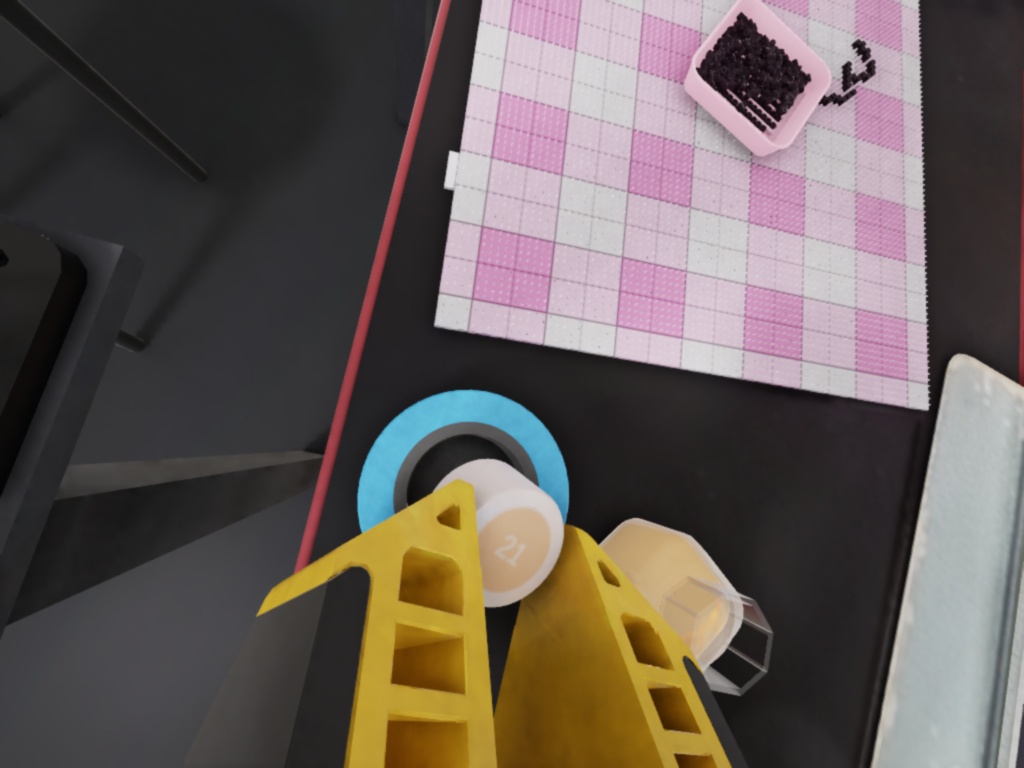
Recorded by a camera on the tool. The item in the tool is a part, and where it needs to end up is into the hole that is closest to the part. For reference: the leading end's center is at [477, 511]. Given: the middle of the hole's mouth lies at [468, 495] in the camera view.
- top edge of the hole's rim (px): [469, 433]

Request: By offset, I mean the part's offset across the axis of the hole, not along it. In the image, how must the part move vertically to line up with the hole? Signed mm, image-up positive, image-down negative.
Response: +2.9 mm

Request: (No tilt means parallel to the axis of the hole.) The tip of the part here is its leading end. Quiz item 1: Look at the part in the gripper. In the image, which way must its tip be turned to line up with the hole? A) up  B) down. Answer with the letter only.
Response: B

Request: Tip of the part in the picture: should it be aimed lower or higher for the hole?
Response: lower
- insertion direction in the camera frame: [-0.22, 0.13, 0.97]
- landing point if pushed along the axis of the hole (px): [471, 505]

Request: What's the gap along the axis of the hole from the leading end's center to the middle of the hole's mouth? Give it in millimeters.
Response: Hard to tell from nearly end-on: roughly 2 to 16 mm. A look from the side would help.
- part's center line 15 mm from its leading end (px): [504, 541]

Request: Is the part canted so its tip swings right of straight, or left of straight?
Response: Left
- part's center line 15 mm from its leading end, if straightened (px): [487, 521]
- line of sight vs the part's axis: 36 degrees
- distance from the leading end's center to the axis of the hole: 3.0 mm
